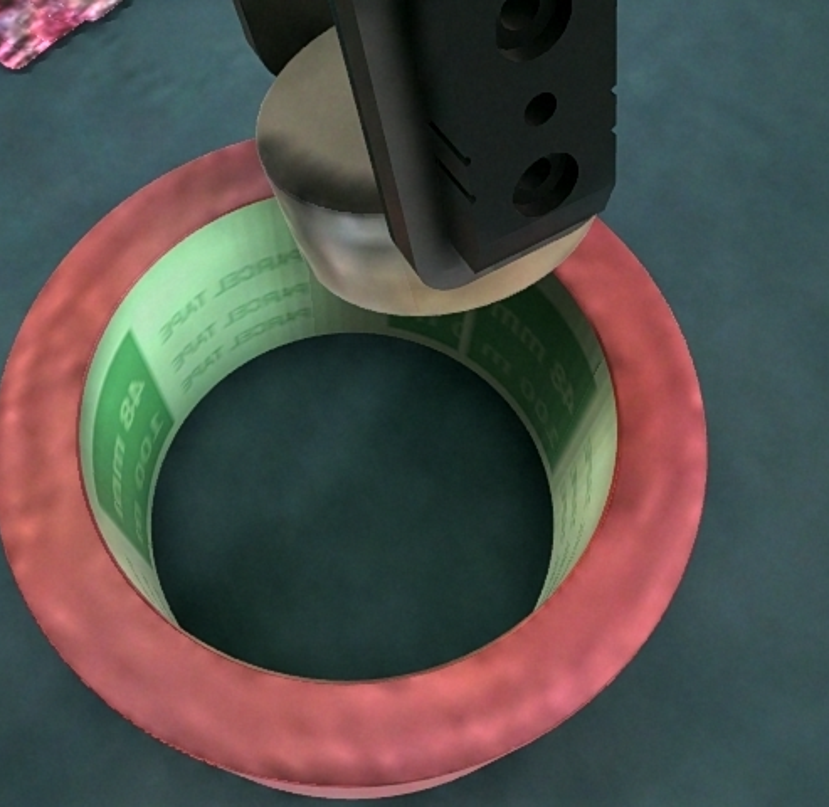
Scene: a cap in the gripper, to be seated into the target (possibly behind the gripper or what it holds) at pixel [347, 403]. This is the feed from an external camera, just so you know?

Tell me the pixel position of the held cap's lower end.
[445, 200]
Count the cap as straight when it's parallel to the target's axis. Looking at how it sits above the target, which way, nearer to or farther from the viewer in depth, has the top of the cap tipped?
Away from the viewer
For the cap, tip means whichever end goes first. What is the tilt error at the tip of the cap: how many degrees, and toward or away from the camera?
10.5° toward the camera
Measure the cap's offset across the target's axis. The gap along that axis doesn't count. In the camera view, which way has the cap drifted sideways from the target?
To the right
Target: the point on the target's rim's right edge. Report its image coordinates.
[620, 419]
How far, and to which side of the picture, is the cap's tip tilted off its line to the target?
15.0° to the right
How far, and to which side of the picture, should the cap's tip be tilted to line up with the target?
15.0° to the left
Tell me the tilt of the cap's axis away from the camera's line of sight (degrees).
48.1
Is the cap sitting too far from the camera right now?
Yes
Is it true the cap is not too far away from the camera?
No
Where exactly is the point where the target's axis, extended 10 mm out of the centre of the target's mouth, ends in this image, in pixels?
[346, 372]
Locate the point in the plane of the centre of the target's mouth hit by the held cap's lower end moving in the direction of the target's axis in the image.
[436, 273]
